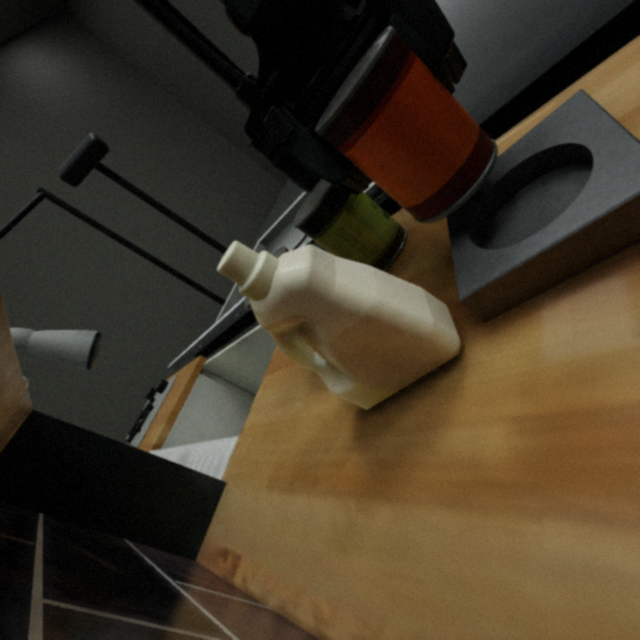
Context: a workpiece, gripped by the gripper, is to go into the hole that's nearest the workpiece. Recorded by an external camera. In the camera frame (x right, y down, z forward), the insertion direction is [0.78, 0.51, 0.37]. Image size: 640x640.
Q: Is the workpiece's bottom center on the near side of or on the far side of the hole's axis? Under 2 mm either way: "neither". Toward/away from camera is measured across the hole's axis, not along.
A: far side
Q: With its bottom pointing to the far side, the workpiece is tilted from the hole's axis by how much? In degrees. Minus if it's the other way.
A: 0
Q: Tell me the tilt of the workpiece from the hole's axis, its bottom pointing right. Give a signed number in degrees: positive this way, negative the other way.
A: 0
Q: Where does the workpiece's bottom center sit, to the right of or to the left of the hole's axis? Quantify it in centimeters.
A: 1.4 cm left
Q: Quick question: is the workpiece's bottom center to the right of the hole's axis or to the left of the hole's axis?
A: left
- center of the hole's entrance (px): (522, 197)
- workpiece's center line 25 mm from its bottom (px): (414, 145)
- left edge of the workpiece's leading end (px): (416, 219)
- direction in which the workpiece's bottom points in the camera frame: [0.78, 0.51, 0.37]
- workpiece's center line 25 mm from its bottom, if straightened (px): (414, 144)
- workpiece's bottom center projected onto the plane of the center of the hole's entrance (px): (470, 200)
